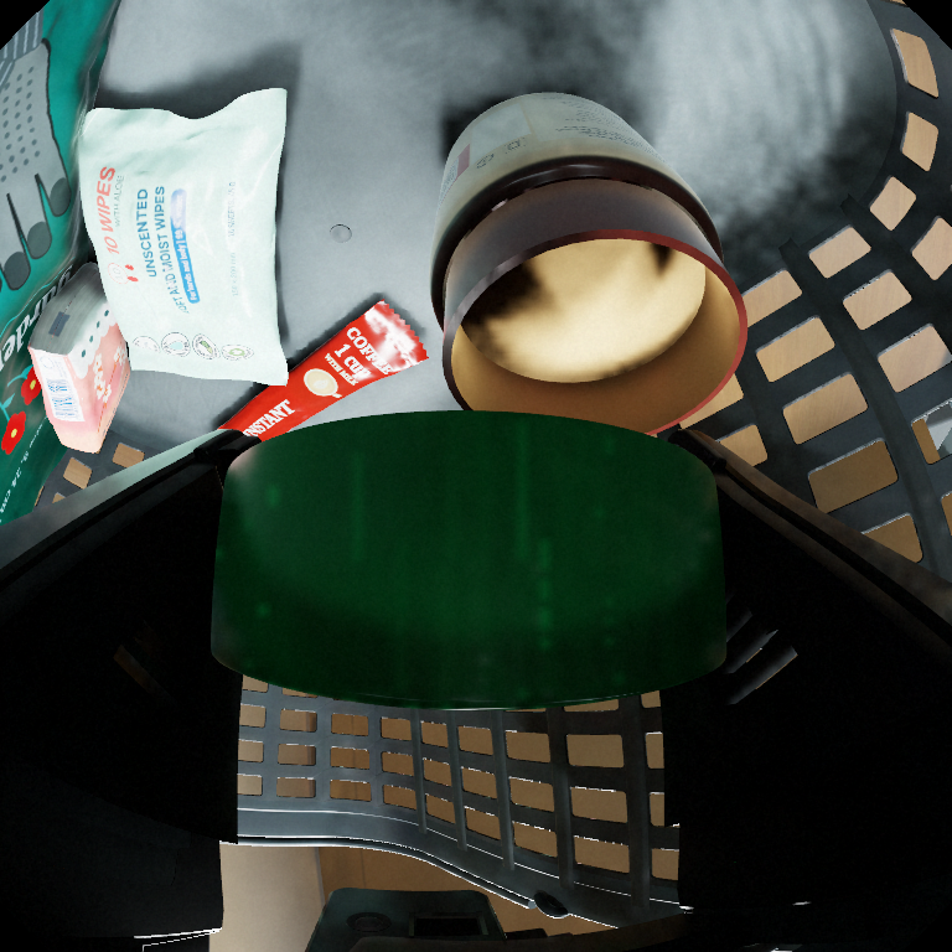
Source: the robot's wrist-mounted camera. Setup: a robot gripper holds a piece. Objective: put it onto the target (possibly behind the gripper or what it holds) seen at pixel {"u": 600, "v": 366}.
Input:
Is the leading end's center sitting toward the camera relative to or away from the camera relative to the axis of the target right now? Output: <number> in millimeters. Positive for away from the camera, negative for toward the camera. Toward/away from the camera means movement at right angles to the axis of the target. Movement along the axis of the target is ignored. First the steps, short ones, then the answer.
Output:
Leading end at (470, 518), target at (600, 366)
Gap along the axis ≈ 30.7 mm
Pushed straight on, it lands at (470, 359)
Its miss has a component of 21.6 px toward the camera
Scale that way ≈ 3.69 px/mm
Offset = 21.6 / 3.69 = 5.9 mm
Answer: -5.9
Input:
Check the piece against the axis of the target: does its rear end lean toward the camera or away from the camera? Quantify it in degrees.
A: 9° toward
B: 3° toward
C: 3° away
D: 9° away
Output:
D
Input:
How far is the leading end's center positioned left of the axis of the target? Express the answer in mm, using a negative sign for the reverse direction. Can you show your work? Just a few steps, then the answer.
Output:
Leading end at (470, 518), target at (600, 366)
Gap along the axis ≈ 30.7 mm
Pushed straight on, it lands at (470, 359)
Its miss has a component of 129.6 px left
Scale that way ≈ 5.47 px/mm
Offset = 129.6 / 5.47 = 23.7 mm
Answer: 23.7
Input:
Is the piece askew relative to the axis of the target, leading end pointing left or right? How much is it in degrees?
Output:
Right, 3°
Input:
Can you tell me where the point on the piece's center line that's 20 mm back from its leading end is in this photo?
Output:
(468, 660)
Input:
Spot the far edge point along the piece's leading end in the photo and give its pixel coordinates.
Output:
(502, 553)
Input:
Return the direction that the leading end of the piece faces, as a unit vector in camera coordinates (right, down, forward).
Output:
[0.01, -0.95, 0.32]
